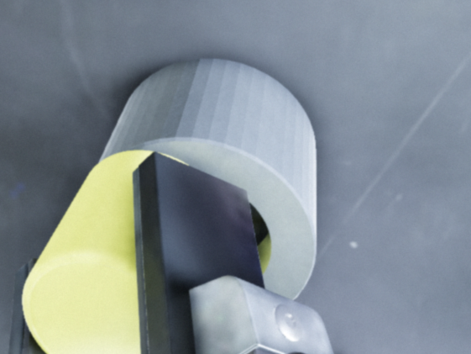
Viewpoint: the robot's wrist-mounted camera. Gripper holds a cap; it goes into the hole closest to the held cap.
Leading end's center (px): [152, 213]
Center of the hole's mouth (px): [194, 240]
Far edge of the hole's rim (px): [178, 295]
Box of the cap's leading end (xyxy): [82, 149, 226, 272]
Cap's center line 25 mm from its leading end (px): [111, 308]
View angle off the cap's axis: 42.6°
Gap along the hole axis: 1.4 mm
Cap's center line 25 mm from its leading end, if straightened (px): [121, 310]
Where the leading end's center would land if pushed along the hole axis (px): [154, 209]
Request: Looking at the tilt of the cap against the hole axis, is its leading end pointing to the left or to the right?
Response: Right
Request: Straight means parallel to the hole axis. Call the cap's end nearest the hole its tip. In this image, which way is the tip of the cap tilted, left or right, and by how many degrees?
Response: Right, 4.2 degrees
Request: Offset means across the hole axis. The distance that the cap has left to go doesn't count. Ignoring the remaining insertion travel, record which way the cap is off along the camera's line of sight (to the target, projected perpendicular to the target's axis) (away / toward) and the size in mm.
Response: Toward, 5.1 mm
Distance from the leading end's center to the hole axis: 10.9 mm
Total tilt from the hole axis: 4.3°
